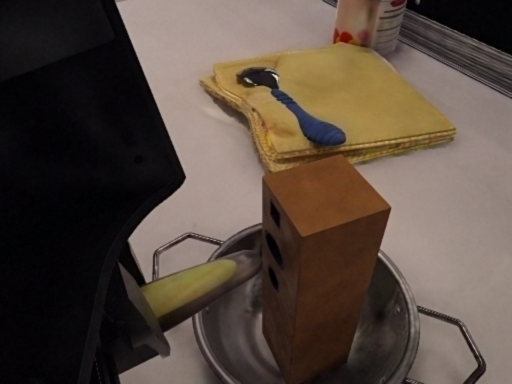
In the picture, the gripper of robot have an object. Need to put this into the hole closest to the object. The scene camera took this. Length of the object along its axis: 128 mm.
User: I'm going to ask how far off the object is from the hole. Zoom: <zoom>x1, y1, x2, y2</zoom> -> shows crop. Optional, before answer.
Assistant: <zoom>150, 170, 320, 340</zoom>
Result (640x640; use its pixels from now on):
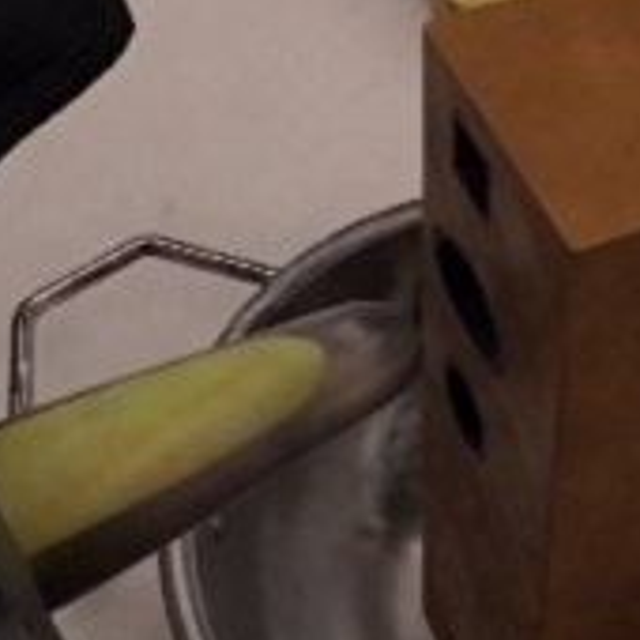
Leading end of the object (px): (420, 328)
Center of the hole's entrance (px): (467, 297)
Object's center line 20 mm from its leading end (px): (220, 417)
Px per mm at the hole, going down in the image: 10.8
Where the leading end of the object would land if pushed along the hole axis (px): (467, 312)

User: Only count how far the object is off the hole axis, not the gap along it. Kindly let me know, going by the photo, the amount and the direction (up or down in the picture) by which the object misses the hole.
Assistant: Down, 1.3 mm

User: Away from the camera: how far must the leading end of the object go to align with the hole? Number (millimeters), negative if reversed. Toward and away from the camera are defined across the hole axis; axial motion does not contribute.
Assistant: -1.6

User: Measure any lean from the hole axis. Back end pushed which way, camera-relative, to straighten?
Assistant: Toward the camera.

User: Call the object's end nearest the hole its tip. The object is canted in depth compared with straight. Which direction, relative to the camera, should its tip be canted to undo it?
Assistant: Away from the camera
